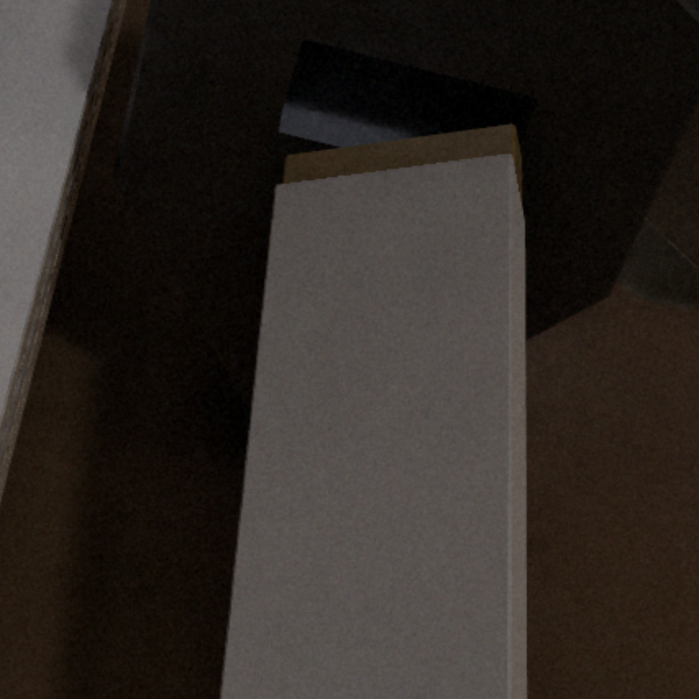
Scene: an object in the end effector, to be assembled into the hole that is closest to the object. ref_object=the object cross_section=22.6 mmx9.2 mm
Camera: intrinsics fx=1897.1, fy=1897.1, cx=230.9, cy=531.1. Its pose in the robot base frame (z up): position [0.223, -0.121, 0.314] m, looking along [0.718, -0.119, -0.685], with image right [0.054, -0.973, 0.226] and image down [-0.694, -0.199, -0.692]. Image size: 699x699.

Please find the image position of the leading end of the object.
(402, 156)

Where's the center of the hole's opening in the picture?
(405, 115)

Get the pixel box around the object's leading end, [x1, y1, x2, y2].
[284, 121, 522, 189]

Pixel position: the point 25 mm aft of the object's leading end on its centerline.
(393, 346)

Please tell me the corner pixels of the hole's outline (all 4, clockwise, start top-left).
(302, 39), (538, 98), (503, 187), (276, 131)

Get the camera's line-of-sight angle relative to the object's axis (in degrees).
42

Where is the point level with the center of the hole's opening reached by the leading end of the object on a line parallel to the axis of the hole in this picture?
(404, 112)

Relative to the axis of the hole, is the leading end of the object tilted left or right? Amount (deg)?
1° right

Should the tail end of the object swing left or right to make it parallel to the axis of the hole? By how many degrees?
1° right

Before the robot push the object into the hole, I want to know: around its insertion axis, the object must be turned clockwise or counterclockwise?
Clockwise

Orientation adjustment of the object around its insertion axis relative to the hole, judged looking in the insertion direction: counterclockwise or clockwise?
clockwise

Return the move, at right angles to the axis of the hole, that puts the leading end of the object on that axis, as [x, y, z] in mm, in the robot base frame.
[0.0, -0.2, -0.3]

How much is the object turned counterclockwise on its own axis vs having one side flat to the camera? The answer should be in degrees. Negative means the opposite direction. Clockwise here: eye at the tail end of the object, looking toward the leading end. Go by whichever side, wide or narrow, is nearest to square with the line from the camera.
13

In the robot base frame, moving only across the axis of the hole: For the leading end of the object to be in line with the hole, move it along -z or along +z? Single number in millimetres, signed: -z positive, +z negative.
0

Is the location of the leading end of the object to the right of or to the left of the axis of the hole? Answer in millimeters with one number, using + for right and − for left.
0

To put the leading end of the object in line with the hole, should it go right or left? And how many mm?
0 mm

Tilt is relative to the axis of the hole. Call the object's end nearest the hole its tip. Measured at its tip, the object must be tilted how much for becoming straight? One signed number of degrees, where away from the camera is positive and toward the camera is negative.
+10°

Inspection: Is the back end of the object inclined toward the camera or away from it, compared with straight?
The back end is inclined 10° away from the camera.

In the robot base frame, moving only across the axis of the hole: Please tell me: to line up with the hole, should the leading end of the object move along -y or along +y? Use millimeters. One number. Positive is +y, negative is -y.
0

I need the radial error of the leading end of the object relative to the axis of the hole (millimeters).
0
